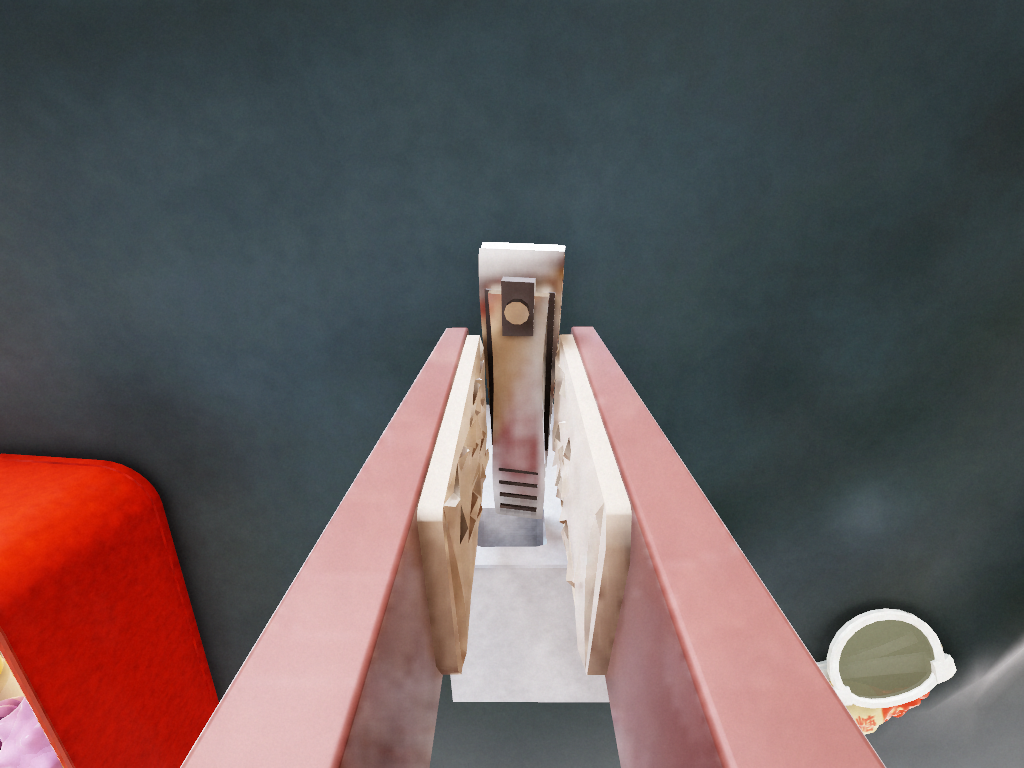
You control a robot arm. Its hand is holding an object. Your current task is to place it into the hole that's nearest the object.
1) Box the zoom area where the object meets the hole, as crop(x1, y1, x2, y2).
crop(390, 270, 660, 540)
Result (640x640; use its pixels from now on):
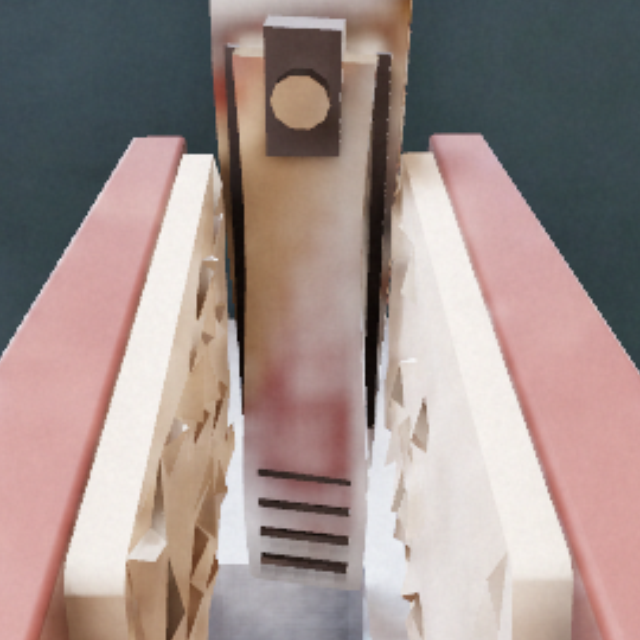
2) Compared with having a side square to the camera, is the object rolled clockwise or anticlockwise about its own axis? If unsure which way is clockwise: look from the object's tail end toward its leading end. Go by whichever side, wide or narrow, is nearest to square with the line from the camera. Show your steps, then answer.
Across its leading end, its midline runs from (257, 557) to (363, 570)
Square to the camera, that would run from (256, 563) to (363, 564)
So it's rolled about 8° clockwise
Answer: Clockwise
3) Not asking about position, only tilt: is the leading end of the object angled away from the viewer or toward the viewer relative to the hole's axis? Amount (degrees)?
Away, 15°
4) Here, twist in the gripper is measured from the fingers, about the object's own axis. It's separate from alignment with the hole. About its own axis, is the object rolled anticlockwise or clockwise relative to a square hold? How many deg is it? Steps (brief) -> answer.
Across its leading end, its midline runs from (257, 557) to (363, 570)
Square in the fingers, that would run from (256, 564) to (363, 563)
So it's rolled about 9° clockwise
Answer: Clockwise, 9°
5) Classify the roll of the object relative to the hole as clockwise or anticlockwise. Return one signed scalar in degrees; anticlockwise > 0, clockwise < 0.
-8
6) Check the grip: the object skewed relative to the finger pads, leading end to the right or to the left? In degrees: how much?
0°
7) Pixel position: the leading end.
(309, 563)
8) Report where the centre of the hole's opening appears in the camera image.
(283, 607)
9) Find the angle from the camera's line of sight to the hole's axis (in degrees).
50°
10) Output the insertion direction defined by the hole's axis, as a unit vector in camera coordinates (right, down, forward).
[0.01, 0.93, 0.37]
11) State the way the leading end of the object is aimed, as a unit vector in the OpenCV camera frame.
[0.01, 0.80, 0.60]
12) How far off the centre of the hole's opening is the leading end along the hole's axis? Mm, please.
4.4 mm
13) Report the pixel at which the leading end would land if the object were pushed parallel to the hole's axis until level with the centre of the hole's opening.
(310, 604)
